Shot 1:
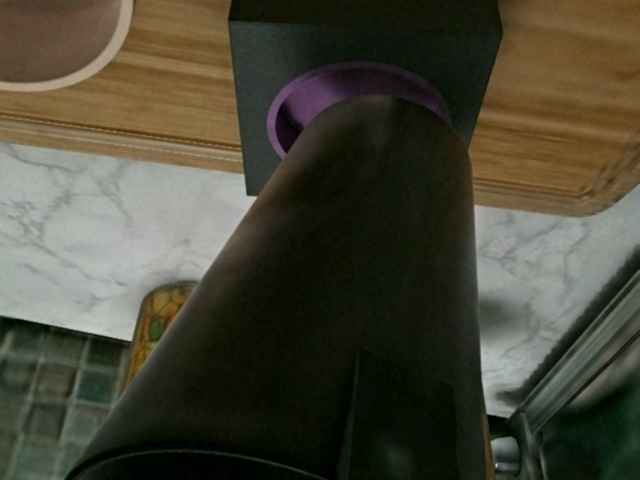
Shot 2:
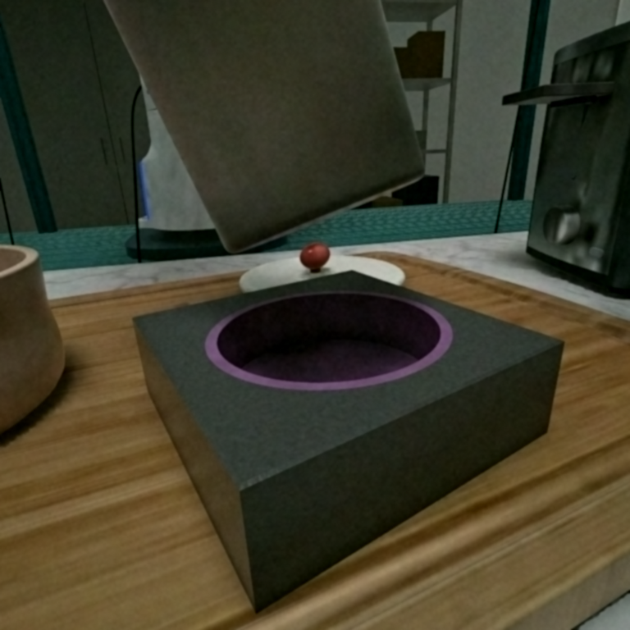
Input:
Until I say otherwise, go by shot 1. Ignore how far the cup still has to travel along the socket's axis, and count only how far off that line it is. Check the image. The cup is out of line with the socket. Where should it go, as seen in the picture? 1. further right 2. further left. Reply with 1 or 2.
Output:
2
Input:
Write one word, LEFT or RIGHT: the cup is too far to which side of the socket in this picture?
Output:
RIGHT
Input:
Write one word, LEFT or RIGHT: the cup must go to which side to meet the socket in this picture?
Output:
LEFT
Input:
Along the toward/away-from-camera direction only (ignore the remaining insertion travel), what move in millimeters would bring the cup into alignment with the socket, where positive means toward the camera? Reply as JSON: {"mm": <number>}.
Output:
{"mm": -11.6}
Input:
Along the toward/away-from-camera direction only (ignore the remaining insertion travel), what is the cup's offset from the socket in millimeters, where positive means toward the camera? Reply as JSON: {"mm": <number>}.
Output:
{"mm": 11.6}
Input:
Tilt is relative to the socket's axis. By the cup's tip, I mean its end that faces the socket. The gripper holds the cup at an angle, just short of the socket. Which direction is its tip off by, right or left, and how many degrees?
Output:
Right, 9 degrees
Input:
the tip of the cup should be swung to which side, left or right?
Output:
left
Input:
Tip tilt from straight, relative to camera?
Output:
19° away from the camera.
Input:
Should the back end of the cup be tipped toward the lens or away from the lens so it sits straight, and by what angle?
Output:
Away from the lens, 19°
